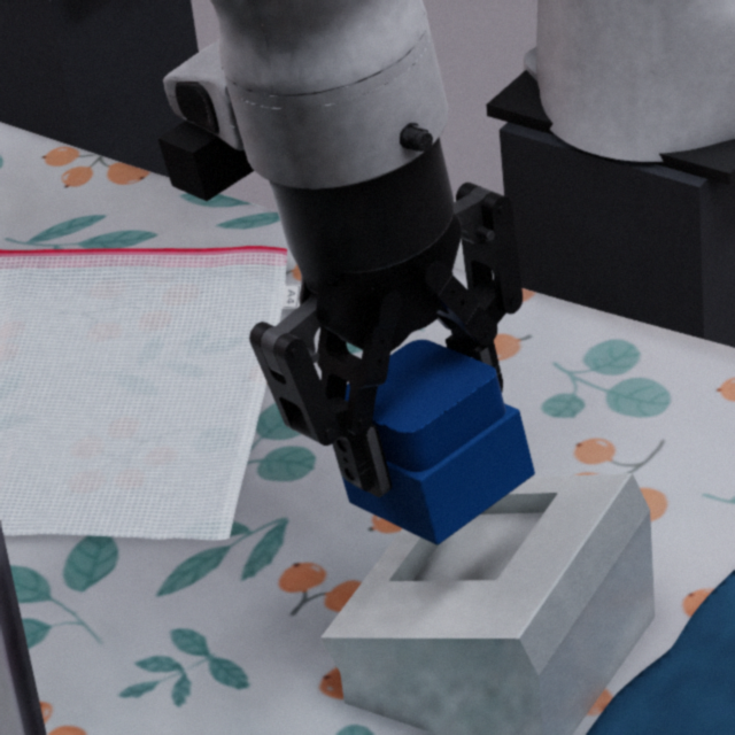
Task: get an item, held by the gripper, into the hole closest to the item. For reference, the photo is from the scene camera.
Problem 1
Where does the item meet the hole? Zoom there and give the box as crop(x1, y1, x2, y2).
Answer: crop(280, 320, 670, 710)
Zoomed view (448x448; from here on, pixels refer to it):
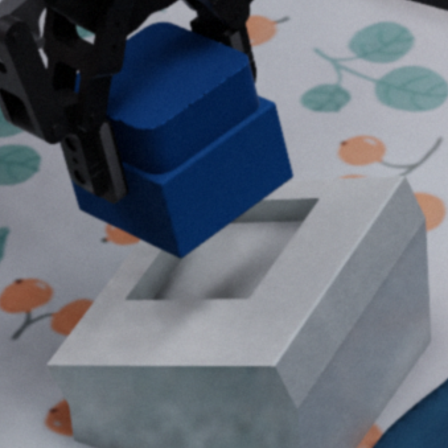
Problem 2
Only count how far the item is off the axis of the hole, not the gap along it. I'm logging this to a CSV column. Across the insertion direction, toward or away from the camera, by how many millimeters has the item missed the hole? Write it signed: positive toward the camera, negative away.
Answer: 15.7
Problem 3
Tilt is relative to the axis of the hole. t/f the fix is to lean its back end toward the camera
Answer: false
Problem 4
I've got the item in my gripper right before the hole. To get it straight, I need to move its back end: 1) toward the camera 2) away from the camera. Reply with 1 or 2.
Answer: 2
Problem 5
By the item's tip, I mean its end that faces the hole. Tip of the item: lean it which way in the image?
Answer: Right
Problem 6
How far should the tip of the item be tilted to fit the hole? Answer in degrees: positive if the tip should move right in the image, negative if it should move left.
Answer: +10°
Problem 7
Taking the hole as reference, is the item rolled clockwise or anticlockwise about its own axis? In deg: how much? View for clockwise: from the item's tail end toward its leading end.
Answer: 18° clockwise
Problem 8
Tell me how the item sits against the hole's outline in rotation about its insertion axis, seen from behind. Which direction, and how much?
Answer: Clockwise, 18 degrees
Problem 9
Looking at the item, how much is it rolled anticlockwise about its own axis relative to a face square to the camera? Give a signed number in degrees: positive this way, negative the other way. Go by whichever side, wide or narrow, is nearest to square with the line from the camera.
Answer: 34
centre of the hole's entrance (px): (222, 249)
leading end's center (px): (186, 194)
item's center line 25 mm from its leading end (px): (172, 143)
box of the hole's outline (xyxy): [124, 198, 320, 300]
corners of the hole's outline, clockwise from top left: (197, 202), (320, 198), (248, 298), (124, 300)
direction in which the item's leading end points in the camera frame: [0.23, 0.82, 0.52]
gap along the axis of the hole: 38.9 mm
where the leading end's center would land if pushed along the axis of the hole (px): (225, 269)
